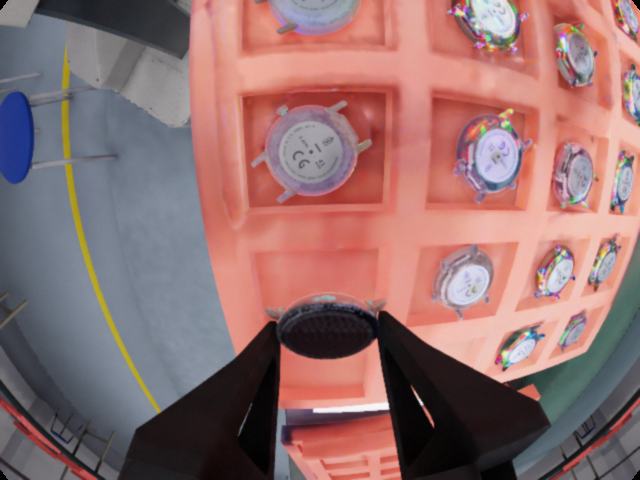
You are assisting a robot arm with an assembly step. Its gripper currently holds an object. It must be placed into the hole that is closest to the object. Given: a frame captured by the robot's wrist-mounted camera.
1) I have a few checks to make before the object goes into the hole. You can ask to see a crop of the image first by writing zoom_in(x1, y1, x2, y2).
zoom_in(220, 140, 510, 430)
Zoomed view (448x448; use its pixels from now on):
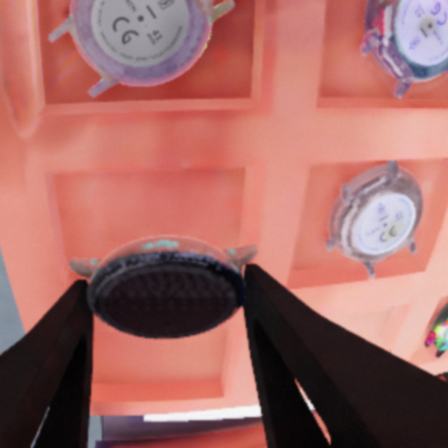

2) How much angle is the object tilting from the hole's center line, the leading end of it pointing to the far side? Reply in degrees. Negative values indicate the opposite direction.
-14

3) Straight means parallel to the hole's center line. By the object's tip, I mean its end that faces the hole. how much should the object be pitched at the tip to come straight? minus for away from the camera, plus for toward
-14°

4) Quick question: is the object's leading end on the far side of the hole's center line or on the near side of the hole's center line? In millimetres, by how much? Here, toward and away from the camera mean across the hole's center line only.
near side, 6.9 mm

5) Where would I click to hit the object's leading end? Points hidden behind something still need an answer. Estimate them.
(165, 274)

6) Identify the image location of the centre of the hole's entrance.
(150, 240)

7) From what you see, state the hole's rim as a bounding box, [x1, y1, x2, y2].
[41, 164, 255, 298]

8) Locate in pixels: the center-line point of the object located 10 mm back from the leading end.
(166, 303)

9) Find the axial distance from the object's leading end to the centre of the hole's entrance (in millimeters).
26.7 mm

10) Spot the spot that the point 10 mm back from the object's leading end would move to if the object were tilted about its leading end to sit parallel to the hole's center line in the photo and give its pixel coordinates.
(166, 298)

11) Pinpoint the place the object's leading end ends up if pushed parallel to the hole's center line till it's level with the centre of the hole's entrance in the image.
(163, 223)
